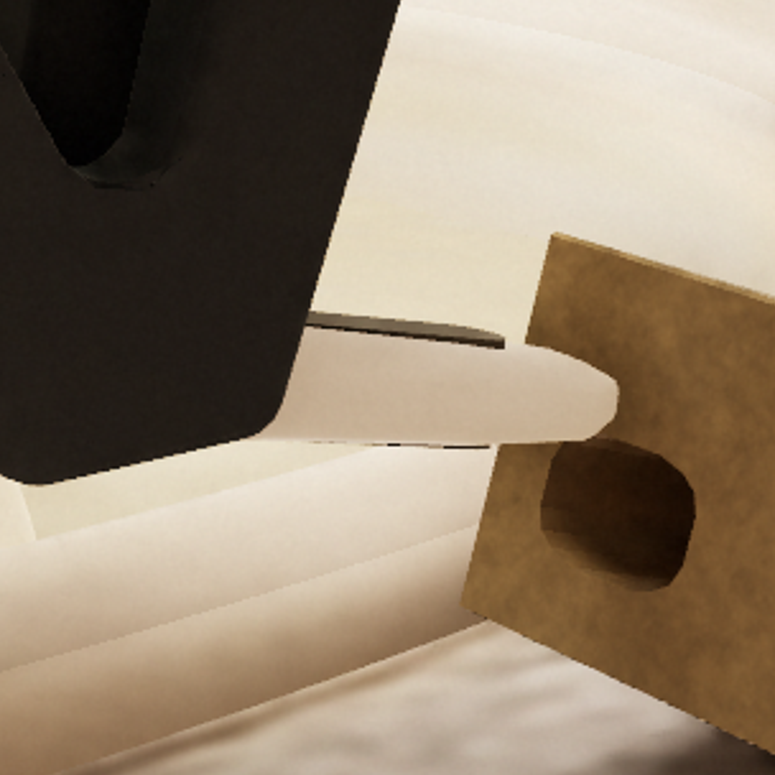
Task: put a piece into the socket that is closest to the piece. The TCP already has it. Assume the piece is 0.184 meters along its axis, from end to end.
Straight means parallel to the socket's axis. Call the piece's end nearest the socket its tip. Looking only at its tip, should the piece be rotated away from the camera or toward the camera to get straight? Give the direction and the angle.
Away from the camera, 5.2°
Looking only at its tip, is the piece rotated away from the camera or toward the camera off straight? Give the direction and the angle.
Toward the camera, 5.2°
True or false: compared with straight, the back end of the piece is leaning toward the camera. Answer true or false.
false
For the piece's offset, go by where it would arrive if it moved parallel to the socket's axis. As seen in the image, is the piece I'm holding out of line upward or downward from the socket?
upward
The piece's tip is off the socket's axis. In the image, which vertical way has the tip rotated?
Up
